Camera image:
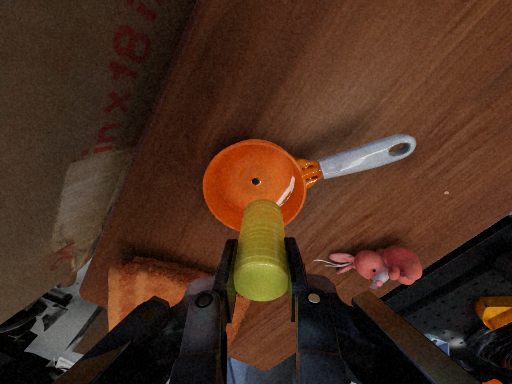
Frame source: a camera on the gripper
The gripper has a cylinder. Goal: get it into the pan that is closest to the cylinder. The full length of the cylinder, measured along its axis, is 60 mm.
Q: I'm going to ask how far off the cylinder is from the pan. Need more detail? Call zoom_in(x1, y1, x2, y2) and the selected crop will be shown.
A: zoom_in(170, 110, 400, 340)
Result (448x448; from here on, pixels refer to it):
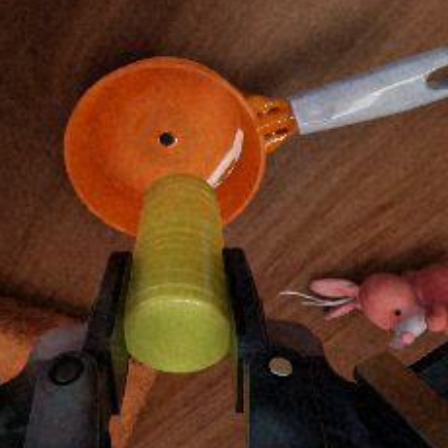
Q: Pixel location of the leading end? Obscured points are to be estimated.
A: x=180, y=205
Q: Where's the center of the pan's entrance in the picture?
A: x=163, y=161
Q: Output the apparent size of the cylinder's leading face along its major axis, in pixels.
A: 76 px
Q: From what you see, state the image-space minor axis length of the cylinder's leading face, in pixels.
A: 63 px
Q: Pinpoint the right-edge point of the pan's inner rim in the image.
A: x=258, y=168
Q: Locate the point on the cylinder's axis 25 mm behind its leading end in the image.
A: x=179, y=248
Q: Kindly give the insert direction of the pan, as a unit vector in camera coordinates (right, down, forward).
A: [0.05, -0.46, 0.88]
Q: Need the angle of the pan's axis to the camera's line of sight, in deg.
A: 28 degrees
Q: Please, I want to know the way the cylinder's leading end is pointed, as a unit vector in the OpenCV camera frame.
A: [0.05, -0.47, 0.88]
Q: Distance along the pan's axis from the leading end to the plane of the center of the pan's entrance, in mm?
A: 28.2 mm
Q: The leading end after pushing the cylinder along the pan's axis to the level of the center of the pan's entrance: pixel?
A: x=182, y=169
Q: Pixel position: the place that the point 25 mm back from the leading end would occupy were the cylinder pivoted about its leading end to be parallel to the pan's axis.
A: x=179, y=247
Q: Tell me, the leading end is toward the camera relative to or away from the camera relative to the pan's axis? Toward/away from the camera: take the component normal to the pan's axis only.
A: Away
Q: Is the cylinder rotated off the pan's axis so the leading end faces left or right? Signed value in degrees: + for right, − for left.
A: 0
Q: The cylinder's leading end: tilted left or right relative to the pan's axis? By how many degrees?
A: 0 degrees
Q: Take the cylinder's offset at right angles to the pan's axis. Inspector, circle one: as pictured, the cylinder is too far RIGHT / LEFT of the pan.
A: Right
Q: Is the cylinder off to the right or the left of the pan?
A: It's off to the right.
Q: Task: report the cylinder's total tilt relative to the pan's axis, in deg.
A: 1 degree
